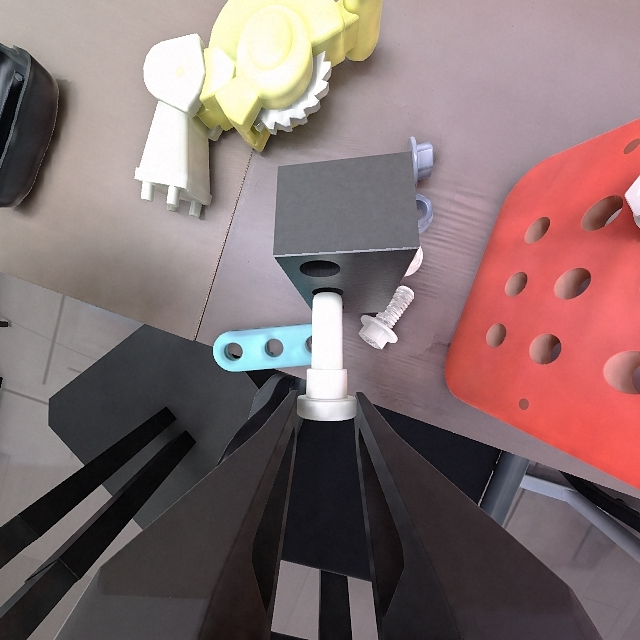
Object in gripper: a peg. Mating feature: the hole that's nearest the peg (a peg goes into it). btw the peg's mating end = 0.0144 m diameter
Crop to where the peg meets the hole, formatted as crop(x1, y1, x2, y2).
crop(260, 280, 410, 430)
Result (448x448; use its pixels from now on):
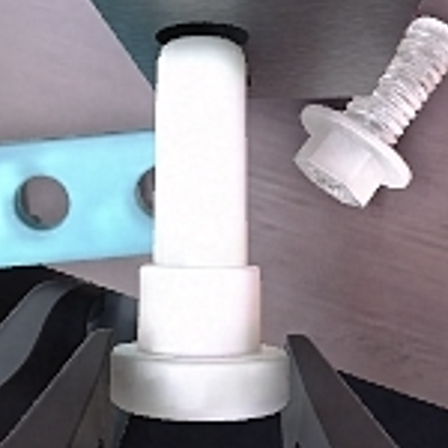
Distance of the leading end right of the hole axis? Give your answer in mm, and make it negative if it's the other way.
-0.1
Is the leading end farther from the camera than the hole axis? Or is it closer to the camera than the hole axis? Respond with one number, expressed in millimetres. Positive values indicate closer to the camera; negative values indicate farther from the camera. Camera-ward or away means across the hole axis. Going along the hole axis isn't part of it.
0.4
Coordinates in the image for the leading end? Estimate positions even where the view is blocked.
(201, 45)
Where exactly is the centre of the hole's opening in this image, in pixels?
(202, 38)
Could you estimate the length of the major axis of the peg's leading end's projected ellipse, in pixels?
82
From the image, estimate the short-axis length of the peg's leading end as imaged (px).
24
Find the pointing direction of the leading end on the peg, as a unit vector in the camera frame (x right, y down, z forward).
[0.01, -0.98, 0.19]
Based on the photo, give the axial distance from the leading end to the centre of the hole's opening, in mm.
1.4
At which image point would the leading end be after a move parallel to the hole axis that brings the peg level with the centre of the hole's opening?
(201, 37)
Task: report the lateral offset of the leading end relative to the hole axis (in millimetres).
0.4
